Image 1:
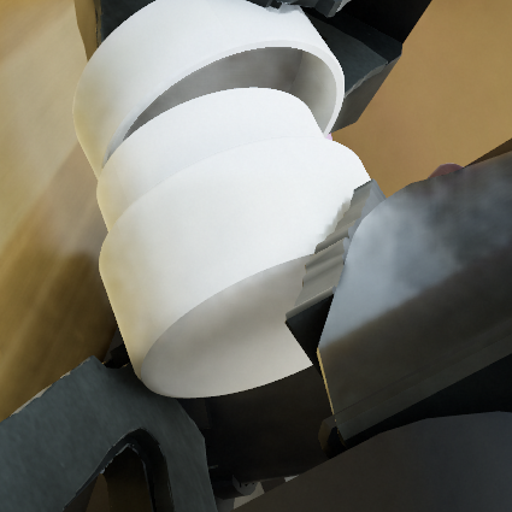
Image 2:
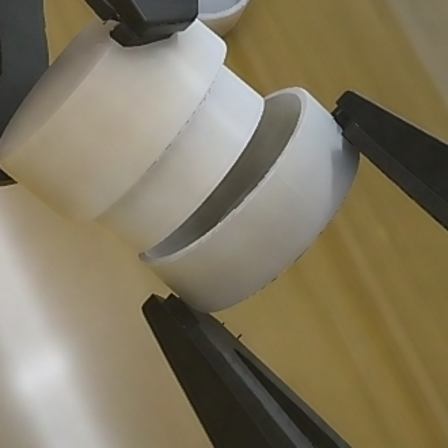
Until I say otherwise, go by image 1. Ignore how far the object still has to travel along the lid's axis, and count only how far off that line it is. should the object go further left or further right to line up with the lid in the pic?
further right
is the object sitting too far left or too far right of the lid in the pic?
too far left
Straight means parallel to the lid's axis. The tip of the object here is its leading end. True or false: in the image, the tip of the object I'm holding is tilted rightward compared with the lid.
True
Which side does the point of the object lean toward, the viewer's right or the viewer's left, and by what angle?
The viewer's right, 5°
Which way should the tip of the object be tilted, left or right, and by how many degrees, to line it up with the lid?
Left, 5 degrees
